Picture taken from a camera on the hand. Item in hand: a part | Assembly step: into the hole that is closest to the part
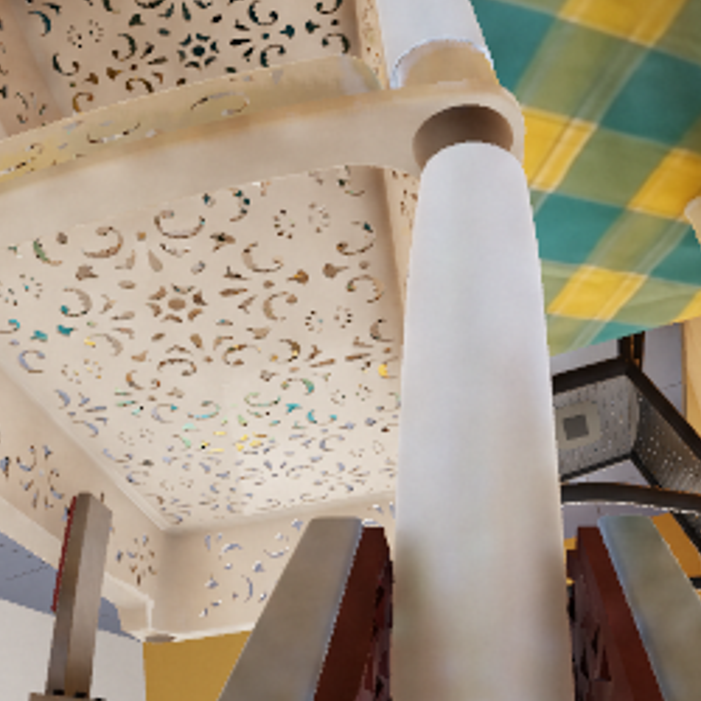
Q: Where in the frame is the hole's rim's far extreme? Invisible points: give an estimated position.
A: (471, 178)
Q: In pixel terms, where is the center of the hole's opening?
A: (462, 143)
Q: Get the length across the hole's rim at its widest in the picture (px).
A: 103 px
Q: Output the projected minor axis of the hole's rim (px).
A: 74 px
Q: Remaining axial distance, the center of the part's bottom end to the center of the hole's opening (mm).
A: 13.2 mm
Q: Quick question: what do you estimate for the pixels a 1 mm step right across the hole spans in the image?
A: 6.3
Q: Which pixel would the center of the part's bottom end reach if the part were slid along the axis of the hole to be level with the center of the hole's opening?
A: (459, 125)
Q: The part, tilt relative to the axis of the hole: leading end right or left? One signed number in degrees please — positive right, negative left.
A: +8
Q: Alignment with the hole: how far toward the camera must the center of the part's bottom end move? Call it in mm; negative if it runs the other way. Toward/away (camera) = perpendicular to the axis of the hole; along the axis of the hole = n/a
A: -3.9
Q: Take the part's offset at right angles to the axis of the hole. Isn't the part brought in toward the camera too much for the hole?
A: Yes
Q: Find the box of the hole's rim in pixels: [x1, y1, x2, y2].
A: [411, 104, 512, 180]
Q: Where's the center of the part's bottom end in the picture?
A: (473, 181)
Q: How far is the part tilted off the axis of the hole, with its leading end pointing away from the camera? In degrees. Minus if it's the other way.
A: +6
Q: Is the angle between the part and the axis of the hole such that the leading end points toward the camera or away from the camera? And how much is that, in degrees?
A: Away, 6°
